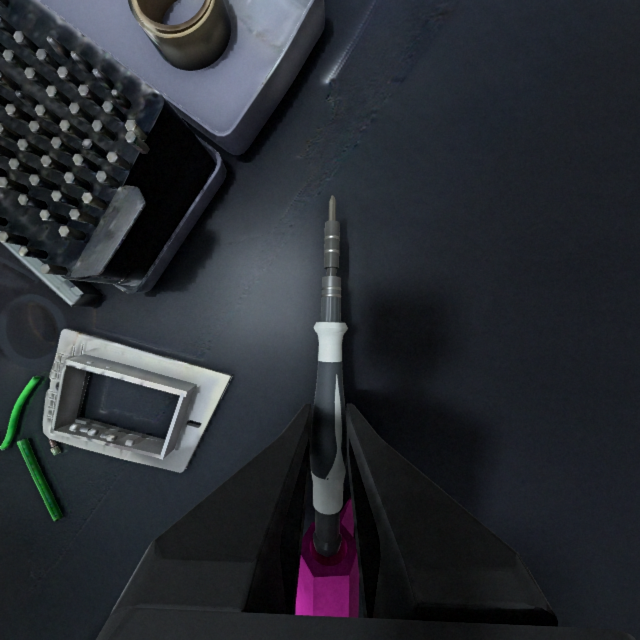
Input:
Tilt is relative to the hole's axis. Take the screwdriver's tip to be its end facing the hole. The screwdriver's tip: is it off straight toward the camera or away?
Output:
Toward, by 4°.
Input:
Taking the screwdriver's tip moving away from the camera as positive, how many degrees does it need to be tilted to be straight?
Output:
4°
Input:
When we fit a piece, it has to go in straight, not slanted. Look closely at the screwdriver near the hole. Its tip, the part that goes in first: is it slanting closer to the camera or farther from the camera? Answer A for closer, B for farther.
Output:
A
